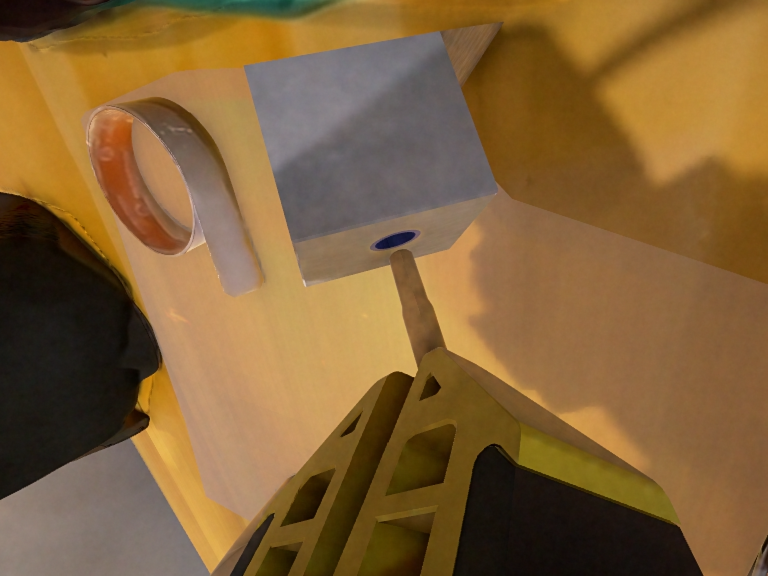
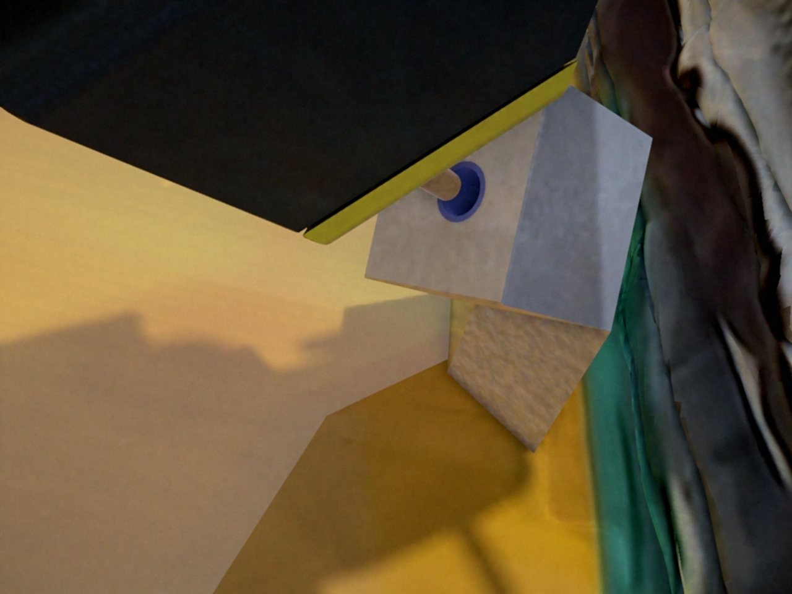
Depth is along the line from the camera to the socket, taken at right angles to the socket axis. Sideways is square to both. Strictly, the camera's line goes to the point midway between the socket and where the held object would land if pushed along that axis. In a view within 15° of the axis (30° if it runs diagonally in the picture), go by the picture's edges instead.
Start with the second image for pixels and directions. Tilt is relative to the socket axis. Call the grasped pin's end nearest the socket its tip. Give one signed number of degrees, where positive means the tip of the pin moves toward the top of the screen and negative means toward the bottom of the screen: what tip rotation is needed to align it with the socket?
6

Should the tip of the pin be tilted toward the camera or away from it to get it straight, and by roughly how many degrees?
Toward the camera, 12°

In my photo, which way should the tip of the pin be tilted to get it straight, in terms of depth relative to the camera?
Toward the camera

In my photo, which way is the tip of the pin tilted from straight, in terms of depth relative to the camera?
Away from the camera
